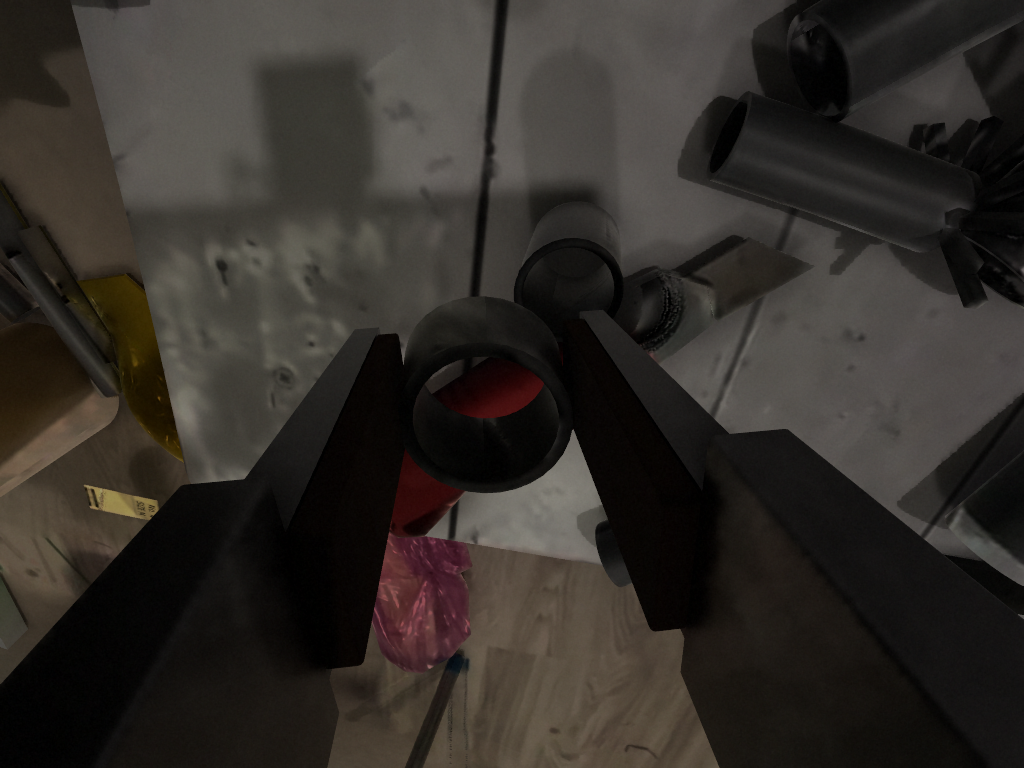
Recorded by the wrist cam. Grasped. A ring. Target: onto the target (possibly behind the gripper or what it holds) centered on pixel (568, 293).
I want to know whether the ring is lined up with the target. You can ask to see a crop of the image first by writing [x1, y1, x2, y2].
[310, 190, 660, 540]
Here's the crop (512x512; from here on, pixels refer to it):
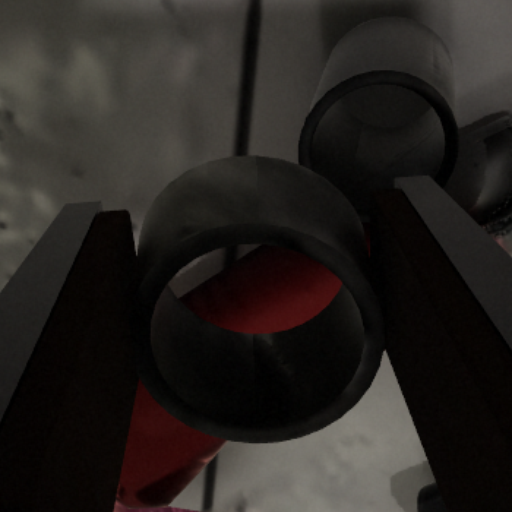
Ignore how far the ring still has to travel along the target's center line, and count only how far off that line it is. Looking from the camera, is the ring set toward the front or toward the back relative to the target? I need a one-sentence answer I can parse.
It is set toward the back.
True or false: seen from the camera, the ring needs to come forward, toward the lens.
True
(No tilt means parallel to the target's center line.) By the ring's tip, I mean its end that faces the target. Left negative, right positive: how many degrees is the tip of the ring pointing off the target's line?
-10°
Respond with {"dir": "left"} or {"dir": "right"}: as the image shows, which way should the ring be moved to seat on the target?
{"dir": "right"}
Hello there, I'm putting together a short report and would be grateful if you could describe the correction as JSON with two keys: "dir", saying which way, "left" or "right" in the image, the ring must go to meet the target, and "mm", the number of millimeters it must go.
{"dir": "right", "mm": 14}
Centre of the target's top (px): (377, 151)
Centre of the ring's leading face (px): (254, 254)
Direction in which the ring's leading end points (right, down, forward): [-0.08, -0.50, 0.86]
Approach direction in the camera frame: [0.10, -0.49, 0.86]
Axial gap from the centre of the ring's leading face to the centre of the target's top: 37 mm
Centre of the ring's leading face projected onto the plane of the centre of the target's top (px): (288, 148)
